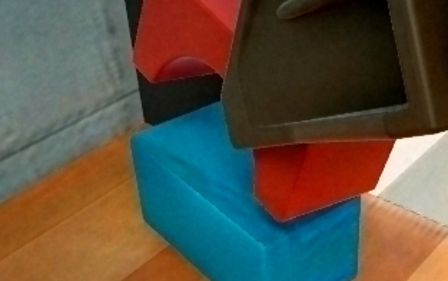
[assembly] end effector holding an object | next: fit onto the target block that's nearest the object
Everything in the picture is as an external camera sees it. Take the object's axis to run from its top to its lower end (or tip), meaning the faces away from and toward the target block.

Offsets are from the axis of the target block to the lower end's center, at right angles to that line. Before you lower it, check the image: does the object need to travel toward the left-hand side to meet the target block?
Yes
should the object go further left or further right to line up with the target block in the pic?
further left
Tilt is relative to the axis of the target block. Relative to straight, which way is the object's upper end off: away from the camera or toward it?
Its upper end is off toward the camera.
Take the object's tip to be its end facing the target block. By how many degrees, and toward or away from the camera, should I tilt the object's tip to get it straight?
5 degrees, toward the camera.
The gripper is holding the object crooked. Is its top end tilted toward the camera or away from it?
toward
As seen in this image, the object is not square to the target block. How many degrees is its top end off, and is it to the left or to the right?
17 degrees, to the right
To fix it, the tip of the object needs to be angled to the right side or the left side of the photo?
It needs to be angled to the right side.
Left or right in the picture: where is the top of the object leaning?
Right
